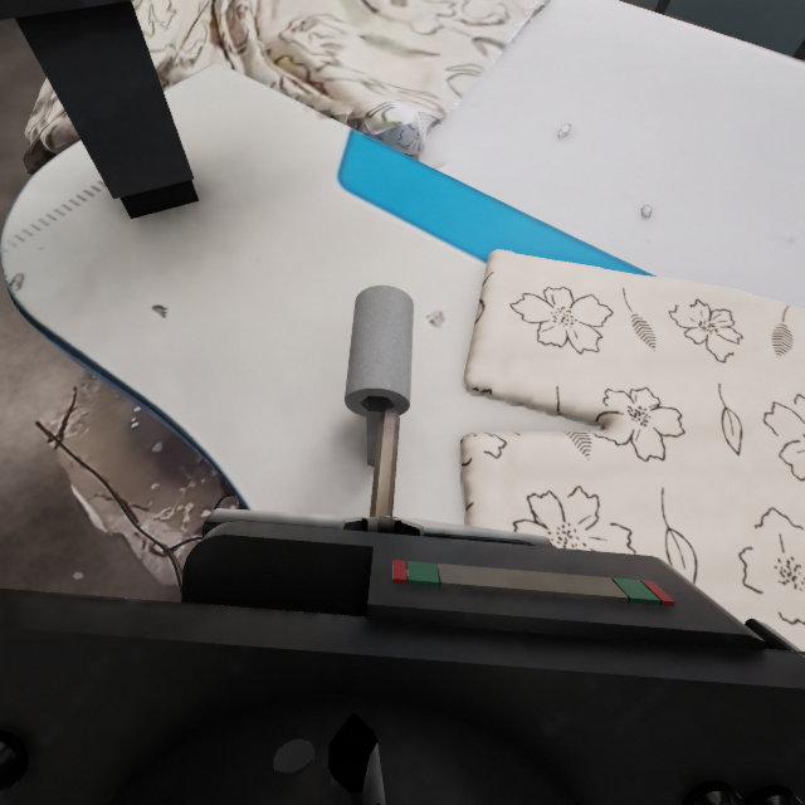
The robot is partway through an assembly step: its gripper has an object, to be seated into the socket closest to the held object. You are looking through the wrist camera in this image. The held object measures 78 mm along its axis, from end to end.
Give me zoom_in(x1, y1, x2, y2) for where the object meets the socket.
zoom_in(320, 360, 450, 490)
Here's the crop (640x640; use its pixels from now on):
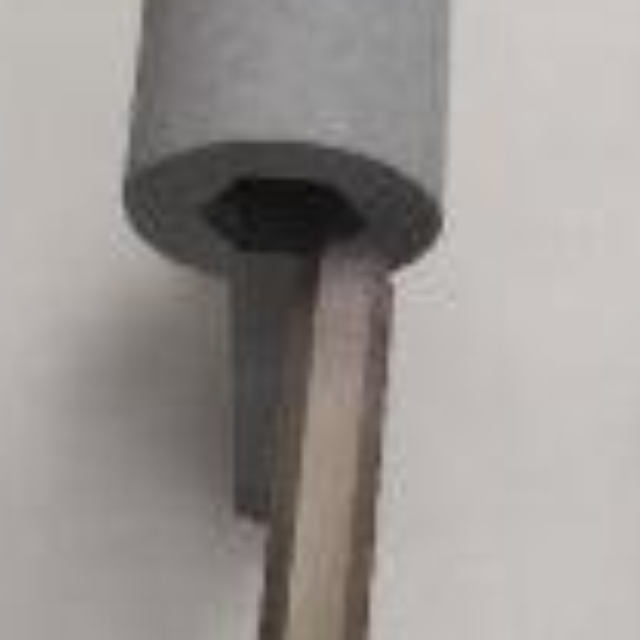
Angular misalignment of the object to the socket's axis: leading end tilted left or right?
right
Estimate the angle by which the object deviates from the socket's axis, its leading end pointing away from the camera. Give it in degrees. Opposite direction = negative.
1
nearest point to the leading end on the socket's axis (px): (281, 236)
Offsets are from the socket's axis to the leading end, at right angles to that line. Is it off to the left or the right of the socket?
right
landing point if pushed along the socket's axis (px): (347, 238)
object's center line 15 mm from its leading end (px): (328, 462)
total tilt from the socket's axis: 2°
